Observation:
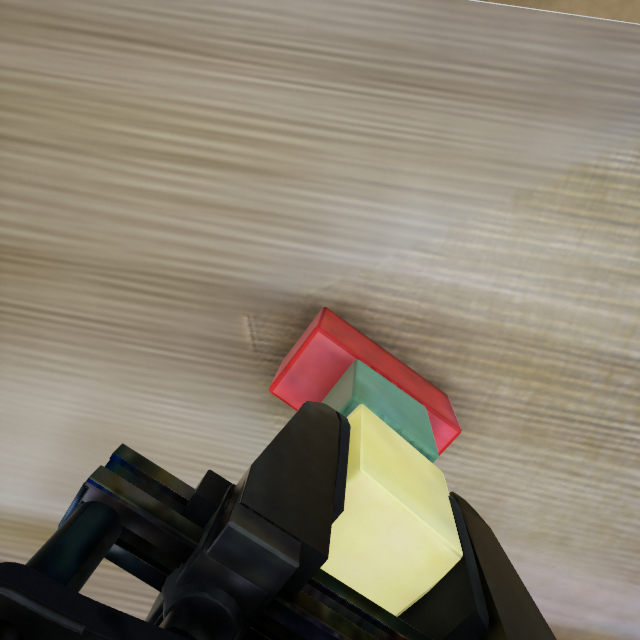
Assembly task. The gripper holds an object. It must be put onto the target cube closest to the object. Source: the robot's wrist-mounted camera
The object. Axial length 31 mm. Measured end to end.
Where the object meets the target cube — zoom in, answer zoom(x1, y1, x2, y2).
zoom(160, 310, 470, 620)
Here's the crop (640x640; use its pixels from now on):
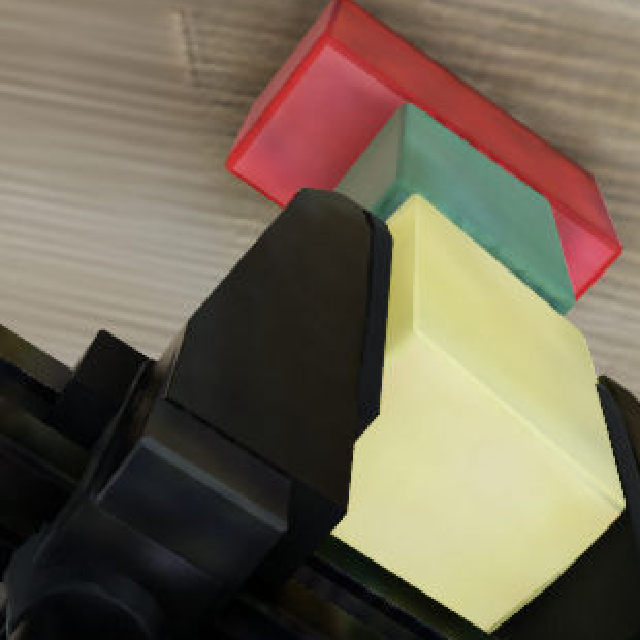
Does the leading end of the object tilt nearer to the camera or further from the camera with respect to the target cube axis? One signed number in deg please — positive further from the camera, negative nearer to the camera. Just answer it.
0.5
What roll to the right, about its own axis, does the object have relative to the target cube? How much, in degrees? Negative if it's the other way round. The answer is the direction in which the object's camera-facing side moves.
5.6
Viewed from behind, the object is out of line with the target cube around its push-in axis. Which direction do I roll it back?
Counterclockwise
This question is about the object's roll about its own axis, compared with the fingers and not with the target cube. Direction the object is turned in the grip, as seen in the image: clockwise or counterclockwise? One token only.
clockwise
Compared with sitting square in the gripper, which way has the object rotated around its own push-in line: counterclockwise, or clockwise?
It has rotated clockwise, by 7.2 degrees.
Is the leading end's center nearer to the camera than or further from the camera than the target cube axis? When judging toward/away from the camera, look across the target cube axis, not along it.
nearer
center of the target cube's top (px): [423, 319]
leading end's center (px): [423, 336]
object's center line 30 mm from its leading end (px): [423, 510]
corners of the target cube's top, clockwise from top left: [400, 175], [582, 303], [444, 451], [271, 334]
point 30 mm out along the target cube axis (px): [422, 481]
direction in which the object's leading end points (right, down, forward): [0.09, -0.25, 0.96]
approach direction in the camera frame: [0.10, -0.26, 0.96]
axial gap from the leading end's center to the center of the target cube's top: 5.2 mm
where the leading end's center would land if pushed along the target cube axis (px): [423, 314]
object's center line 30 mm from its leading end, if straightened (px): [422, 513]
